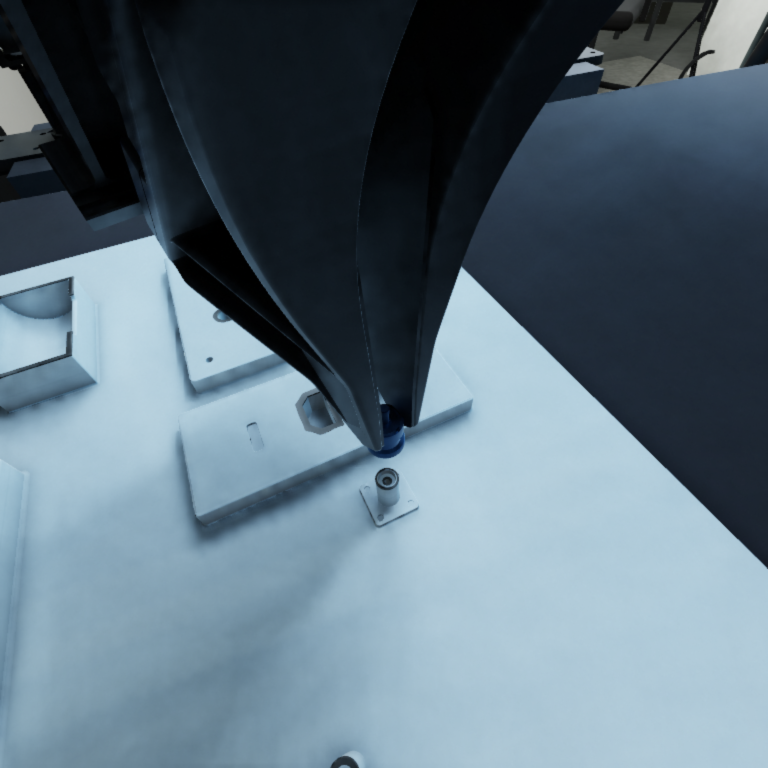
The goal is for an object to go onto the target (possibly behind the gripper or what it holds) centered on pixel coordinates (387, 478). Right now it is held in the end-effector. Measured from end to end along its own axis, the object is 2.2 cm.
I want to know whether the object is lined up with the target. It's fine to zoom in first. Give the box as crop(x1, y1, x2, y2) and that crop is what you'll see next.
crop(330, 390, 450, 510)
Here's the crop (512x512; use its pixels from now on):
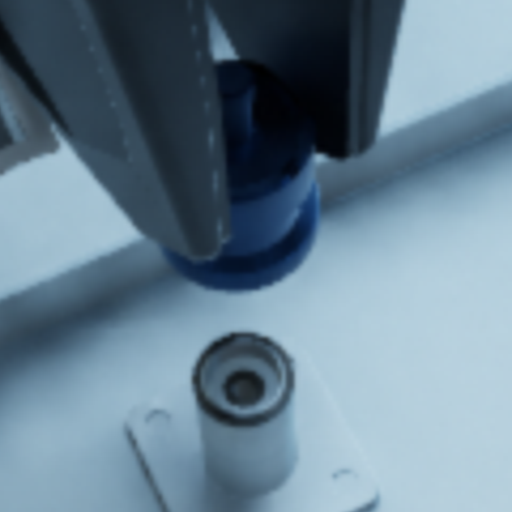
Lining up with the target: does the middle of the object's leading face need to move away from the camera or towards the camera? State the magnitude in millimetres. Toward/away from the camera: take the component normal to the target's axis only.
10.3 mm towards
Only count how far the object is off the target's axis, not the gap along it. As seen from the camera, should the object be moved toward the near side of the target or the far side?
near
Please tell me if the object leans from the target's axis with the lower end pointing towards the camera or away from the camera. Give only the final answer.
away
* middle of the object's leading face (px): (236, 219)
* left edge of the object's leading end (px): (153, 225)
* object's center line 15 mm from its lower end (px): (231, 124)
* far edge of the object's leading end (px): (229, 146)
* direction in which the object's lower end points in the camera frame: [0.03, 0.59, 0.81]
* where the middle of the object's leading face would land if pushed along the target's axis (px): (240, 265)
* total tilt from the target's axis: 3 degrees
